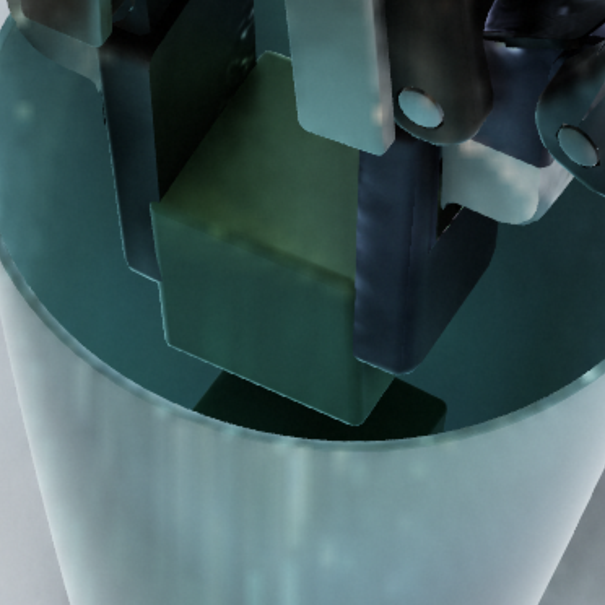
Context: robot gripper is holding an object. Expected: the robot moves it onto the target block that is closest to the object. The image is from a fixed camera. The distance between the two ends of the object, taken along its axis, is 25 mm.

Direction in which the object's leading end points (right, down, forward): [0.05, 0.59, 0.81]
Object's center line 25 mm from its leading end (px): [308, 164]
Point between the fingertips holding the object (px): [317, 256]
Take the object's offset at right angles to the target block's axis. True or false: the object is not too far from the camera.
False
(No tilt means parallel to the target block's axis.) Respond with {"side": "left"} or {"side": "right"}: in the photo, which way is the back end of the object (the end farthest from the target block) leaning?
{"side": "left"}
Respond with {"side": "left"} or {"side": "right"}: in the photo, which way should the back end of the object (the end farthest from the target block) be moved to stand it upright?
{"side": "right"}
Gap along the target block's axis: 17.4 mm
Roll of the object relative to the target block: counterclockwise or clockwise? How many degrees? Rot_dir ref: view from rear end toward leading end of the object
0 deg
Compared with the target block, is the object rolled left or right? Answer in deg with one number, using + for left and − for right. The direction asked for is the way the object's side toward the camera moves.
0
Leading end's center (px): [316, 310]
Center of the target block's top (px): [304, 426]
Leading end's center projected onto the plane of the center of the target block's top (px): [306, 403]
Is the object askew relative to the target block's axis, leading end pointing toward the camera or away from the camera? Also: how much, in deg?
Away, 1 deg
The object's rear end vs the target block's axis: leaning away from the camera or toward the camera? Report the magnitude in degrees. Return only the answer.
Toward, 1 deg
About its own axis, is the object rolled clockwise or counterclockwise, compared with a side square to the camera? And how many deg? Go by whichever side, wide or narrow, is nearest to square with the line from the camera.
Clockwise, 32 deg
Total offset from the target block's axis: 3.4 mm
